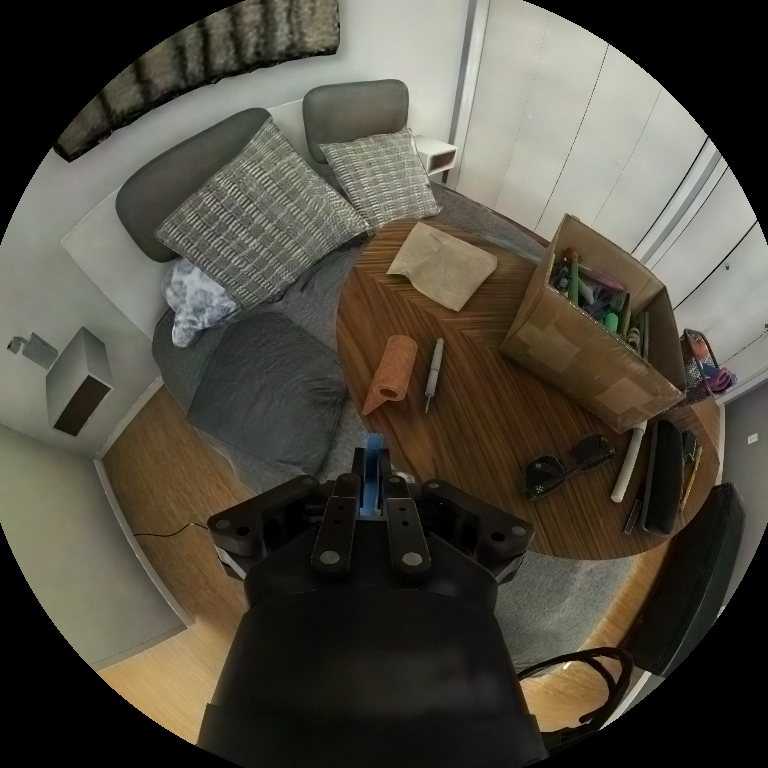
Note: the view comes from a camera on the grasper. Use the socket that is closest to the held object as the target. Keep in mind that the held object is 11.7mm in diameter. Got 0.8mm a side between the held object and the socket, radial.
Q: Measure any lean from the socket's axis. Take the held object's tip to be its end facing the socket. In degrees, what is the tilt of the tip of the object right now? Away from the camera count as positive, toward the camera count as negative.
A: -3°
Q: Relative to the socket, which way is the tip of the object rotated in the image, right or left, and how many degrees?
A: Left, 9 degrees
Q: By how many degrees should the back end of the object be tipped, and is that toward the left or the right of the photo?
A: 9°, toward the left.
